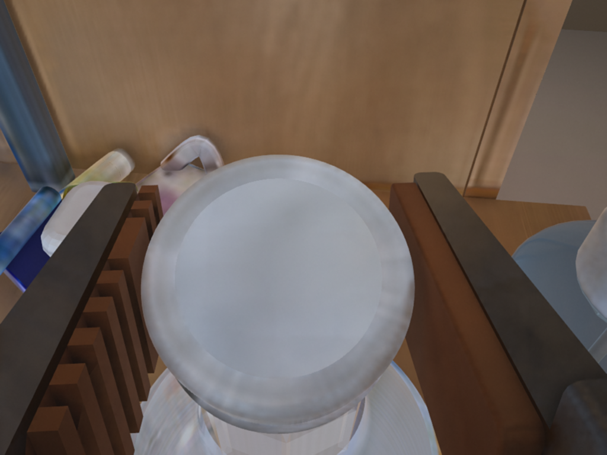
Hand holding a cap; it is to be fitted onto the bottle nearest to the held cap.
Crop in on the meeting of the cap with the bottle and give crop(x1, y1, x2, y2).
crop(100, 95, 460, 455)
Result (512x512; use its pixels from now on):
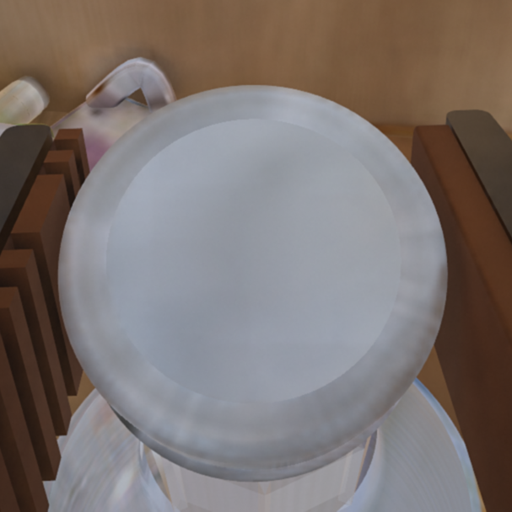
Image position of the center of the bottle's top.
(259, 362)
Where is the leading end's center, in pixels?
(255, 302)
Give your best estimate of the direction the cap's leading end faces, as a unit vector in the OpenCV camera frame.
[-0.04, 0.35, 0.93]
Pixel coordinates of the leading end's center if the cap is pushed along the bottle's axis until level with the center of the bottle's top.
(255, 337)
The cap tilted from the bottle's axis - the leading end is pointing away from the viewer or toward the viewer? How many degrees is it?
away, 22°
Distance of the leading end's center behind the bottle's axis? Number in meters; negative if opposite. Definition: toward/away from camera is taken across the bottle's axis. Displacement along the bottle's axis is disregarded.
0.0028
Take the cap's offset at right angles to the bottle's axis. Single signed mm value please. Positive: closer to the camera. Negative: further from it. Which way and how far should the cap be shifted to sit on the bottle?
2.8
